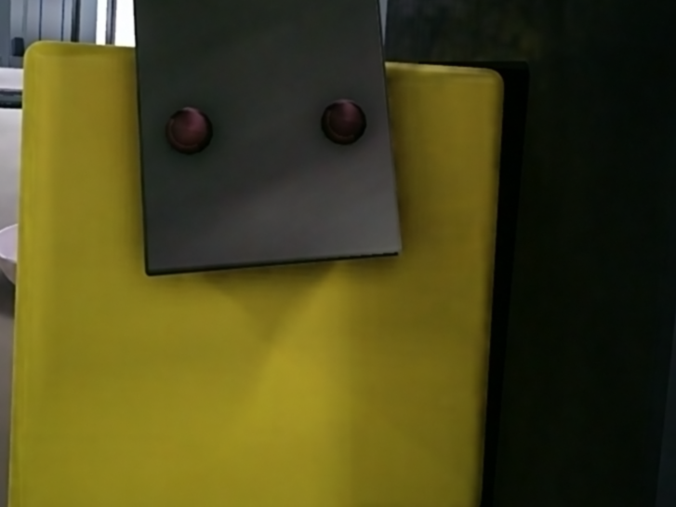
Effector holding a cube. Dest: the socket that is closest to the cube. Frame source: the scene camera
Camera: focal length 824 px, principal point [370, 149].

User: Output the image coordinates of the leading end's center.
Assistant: [442, 257]
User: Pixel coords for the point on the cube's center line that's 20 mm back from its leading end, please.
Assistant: [295, 253]
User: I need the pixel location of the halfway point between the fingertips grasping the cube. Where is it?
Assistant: [267, 297]
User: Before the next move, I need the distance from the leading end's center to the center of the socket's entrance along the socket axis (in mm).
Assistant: 0.5
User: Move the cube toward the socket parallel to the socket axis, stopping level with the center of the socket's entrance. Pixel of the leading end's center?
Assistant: [445, 257]
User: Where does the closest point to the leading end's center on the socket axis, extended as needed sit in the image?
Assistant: [441, 255]
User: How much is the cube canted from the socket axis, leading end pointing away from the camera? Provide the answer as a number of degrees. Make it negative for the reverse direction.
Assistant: 0
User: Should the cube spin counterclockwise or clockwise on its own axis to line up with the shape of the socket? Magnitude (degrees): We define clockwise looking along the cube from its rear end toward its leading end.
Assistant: 3° clockwise
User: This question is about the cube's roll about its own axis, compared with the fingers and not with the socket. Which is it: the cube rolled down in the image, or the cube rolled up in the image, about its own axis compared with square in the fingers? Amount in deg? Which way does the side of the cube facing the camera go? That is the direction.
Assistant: 10° down
